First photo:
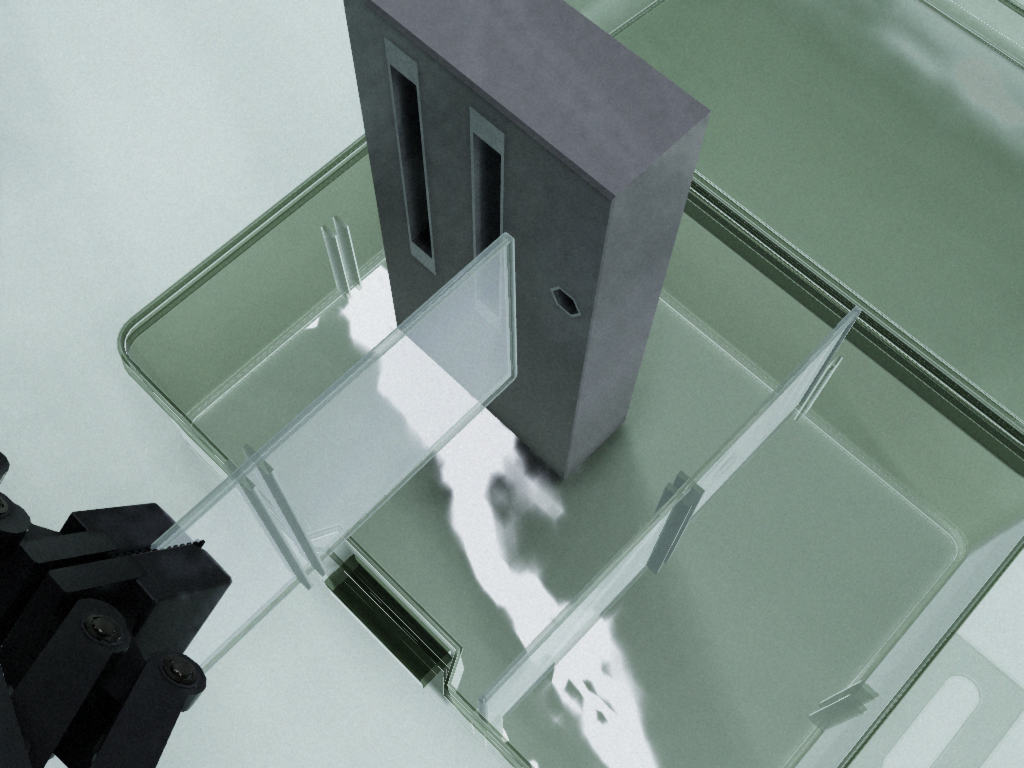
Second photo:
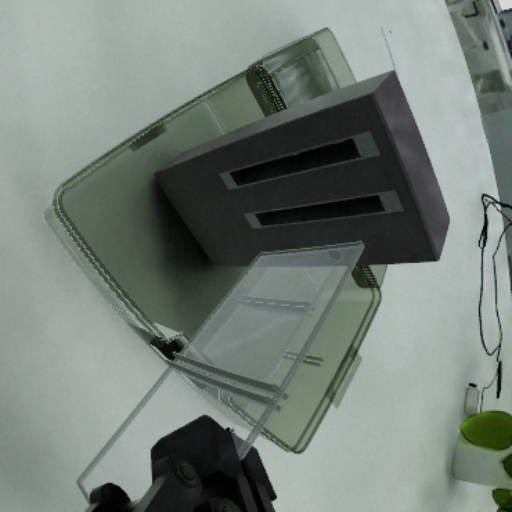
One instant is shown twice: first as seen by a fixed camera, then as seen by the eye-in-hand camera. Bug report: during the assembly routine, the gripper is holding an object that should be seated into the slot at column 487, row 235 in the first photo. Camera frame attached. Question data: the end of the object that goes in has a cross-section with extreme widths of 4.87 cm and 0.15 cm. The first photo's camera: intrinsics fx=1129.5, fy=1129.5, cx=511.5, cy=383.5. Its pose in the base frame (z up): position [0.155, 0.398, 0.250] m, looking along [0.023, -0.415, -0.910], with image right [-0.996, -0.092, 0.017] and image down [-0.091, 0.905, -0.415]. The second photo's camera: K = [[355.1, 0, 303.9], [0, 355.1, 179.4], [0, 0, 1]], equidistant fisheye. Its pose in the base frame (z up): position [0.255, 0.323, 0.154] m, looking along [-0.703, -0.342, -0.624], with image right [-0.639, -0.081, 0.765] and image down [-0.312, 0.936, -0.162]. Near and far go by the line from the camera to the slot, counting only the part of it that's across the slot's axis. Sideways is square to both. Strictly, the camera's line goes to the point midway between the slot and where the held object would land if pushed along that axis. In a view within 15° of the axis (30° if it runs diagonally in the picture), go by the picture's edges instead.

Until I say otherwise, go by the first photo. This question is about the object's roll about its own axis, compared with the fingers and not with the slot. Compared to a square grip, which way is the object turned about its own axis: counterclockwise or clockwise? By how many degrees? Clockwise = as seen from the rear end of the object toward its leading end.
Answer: 0°
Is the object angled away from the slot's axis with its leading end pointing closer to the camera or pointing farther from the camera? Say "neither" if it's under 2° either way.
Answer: neither
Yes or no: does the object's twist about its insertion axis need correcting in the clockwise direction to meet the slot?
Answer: Yes
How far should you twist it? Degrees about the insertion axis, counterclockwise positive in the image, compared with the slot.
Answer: -3
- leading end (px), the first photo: [512, 311]
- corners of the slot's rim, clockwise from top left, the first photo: [473, 132], [500, 154], [498, 317], [477, 298]
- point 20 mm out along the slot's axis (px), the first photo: [404, 306]
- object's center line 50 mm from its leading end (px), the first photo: [301, 505]
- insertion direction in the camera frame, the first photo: [0.70, -0.65, 0.31]
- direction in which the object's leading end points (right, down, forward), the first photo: [0.69, -0.65, 0.32]
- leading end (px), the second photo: [306, 249]
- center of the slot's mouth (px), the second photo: [311, 213]
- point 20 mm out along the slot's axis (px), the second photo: [281, 252]
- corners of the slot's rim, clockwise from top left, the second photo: [254, 213], [378, 194], [385, 211], [261, 226]
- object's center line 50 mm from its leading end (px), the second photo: [225, 366]
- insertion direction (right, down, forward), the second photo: [0.46, -0.53, 0.71]
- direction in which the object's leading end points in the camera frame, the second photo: [0.45, -0.54, 0.71]
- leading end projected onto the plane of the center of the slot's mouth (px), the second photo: [312, 240]
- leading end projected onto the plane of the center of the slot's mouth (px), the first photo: [533, 292]
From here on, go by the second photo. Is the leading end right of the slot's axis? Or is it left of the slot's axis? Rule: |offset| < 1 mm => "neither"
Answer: right
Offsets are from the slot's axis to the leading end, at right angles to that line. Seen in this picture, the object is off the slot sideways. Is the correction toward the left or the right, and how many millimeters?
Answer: Toward the left, 6 mm
